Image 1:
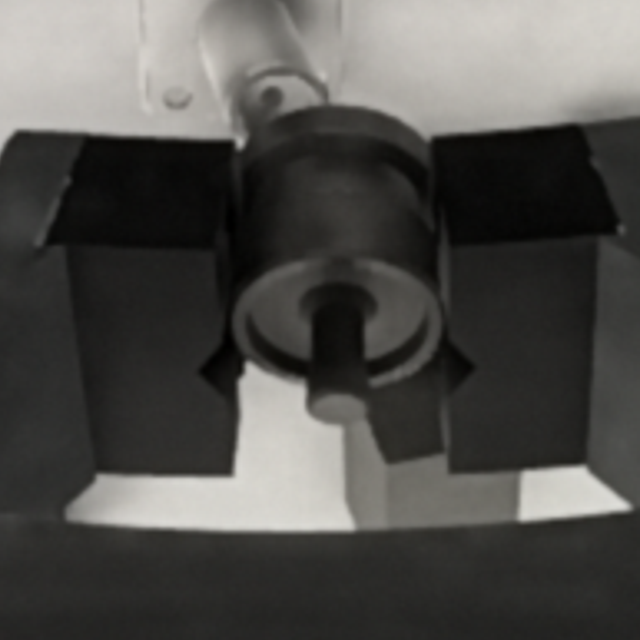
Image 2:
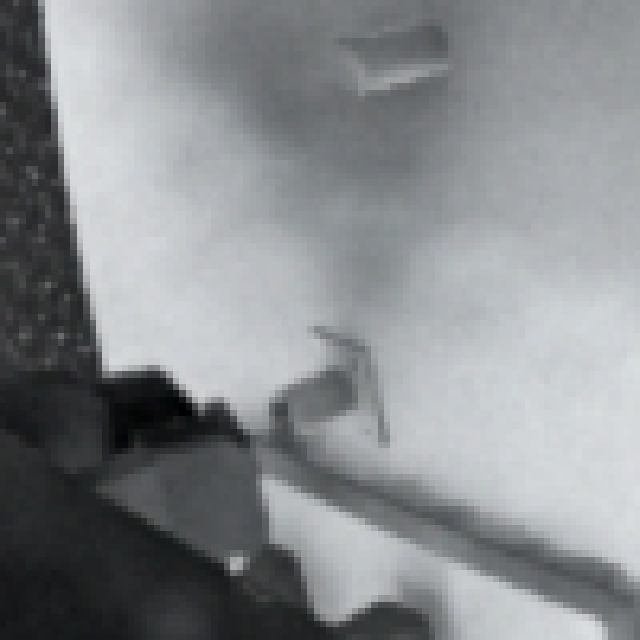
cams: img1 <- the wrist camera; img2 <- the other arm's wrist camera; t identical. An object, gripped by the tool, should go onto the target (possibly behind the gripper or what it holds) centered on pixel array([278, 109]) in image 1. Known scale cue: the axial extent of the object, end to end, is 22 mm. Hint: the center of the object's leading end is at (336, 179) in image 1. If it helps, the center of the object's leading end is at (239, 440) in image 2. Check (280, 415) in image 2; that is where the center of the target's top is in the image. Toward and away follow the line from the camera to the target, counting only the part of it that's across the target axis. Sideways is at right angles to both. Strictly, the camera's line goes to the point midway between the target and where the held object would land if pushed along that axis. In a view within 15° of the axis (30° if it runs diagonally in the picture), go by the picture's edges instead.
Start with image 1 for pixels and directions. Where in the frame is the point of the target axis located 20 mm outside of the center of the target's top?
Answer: (340, 248)

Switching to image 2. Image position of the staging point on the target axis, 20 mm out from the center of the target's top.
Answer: (193, 452)

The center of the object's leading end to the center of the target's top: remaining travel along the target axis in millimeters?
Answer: 11 mm

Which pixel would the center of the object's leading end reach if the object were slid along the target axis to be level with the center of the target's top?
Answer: (287, 419)

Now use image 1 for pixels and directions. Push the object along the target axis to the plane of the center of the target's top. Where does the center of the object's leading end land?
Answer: (302, 109)

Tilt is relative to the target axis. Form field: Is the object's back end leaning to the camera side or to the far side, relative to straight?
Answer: The back end leans 3° to the far side.

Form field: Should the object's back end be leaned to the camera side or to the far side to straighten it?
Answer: The back end should be leaned 3° to the camera side.

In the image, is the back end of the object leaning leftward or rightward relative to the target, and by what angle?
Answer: Leftward, 15°

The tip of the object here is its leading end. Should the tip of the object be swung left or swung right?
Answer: It should be swung left.

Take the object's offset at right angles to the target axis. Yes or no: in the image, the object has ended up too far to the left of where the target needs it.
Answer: No

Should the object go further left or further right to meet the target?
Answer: left

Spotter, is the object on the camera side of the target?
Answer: No

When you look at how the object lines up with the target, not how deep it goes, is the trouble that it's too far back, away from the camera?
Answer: Yes

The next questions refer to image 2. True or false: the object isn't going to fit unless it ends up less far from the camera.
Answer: False

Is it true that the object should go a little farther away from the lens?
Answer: Yes
